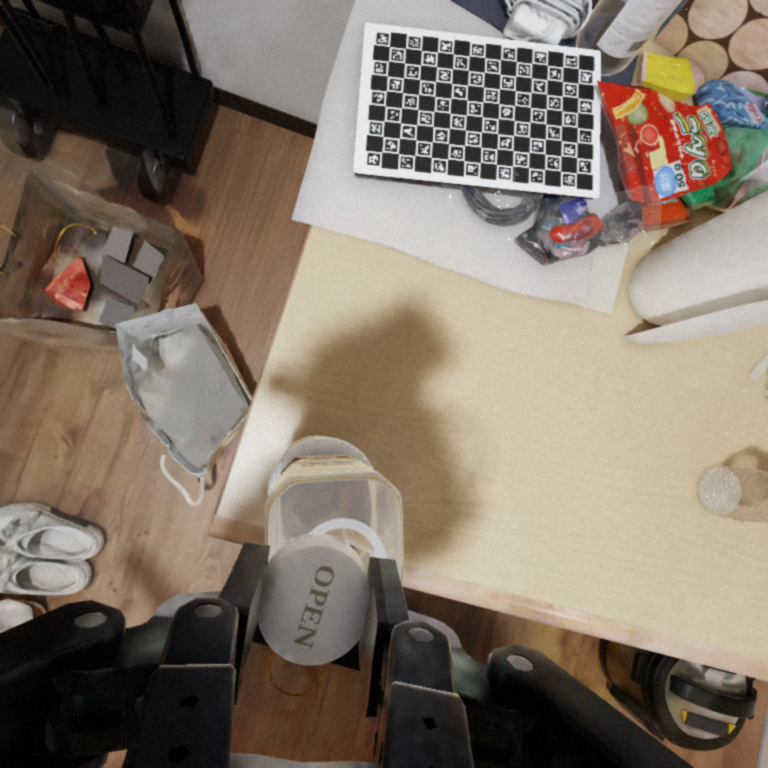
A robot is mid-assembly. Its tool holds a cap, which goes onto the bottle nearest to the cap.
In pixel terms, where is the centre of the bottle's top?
[345, 580]
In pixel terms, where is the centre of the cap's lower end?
[314, 586]
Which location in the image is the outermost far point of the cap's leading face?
[323, 641]
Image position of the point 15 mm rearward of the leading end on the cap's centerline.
[314, 600]
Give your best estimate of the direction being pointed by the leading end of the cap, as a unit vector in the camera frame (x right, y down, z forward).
[-0.13, 0.15, 0.98]
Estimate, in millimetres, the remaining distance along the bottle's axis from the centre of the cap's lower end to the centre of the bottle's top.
11 mm
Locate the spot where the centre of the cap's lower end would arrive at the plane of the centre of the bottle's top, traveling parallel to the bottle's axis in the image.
[314, 575]
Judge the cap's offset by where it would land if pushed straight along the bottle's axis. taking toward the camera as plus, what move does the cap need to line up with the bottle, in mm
-3 mm
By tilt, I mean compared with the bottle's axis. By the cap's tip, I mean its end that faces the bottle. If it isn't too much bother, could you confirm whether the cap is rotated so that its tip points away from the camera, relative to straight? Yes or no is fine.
Yes
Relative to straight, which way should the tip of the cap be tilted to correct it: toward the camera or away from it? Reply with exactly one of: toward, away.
toward
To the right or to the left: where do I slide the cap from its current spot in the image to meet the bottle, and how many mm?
To the right, 10 mm
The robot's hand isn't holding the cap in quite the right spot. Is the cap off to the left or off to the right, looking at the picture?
It's off to the left.
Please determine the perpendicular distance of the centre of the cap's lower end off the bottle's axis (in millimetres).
10
